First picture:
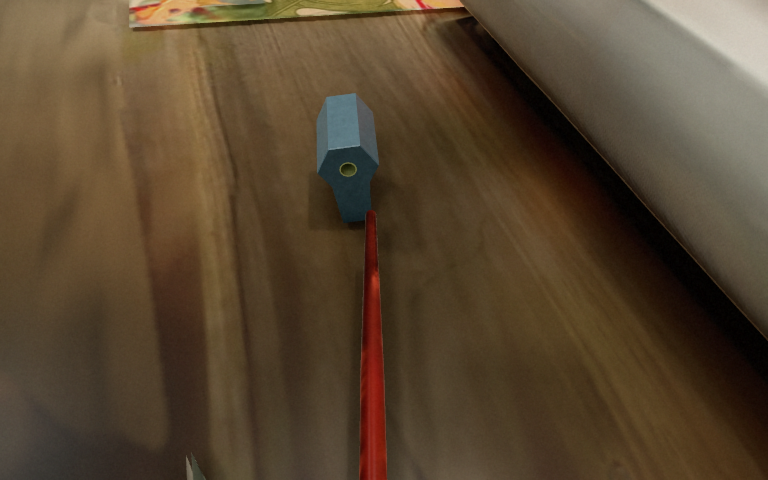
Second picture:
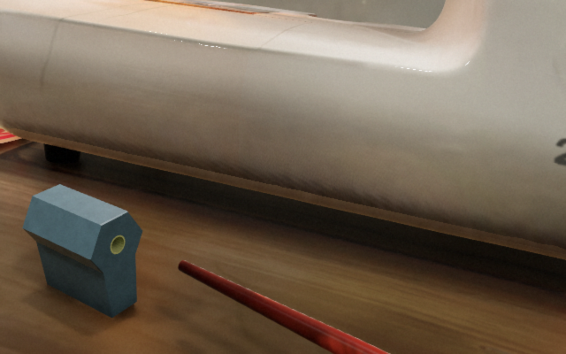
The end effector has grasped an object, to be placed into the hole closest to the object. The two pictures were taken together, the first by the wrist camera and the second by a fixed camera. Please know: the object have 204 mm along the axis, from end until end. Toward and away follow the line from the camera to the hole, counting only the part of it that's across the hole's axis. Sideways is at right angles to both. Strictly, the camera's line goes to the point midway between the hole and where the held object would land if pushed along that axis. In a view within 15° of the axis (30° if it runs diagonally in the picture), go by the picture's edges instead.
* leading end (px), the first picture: (370, 212)
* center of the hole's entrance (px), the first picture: (348, 169)
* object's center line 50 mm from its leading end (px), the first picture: (370, 336)
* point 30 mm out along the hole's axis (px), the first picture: (352, 228)
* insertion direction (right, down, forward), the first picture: [-0.08, -0.70, 0.71]
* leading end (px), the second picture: (180, 264)
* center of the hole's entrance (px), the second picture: (117, 244)
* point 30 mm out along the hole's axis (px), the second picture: (189, 276)
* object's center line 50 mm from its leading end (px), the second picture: (311, 331)
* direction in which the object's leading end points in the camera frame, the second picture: [-0.78, -0.28, 0.56]
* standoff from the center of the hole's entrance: 20.3 mm
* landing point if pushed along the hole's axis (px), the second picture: (133, 244)
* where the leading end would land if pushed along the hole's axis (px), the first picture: (367, 173)
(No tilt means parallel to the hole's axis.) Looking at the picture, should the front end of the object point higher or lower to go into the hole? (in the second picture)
lower
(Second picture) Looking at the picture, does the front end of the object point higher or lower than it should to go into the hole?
higher
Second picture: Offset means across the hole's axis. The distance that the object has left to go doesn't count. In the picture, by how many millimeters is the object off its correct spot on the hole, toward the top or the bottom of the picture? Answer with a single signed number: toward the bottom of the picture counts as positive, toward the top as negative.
-2.0 mm
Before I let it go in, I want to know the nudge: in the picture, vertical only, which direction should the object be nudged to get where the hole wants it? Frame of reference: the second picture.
Down
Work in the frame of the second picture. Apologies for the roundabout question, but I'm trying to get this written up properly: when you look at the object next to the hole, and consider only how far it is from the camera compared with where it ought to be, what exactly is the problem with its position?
It's too far from the camera
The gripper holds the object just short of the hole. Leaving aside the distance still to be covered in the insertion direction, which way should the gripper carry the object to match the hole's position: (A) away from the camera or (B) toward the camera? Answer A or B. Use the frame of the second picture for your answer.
B
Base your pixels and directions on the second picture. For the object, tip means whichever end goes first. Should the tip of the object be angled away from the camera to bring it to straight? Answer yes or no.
no
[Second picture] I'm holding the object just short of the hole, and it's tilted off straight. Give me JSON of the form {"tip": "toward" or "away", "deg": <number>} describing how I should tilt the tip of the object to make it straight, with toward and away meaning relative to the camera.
{"tip": "toward", "deg": 3}
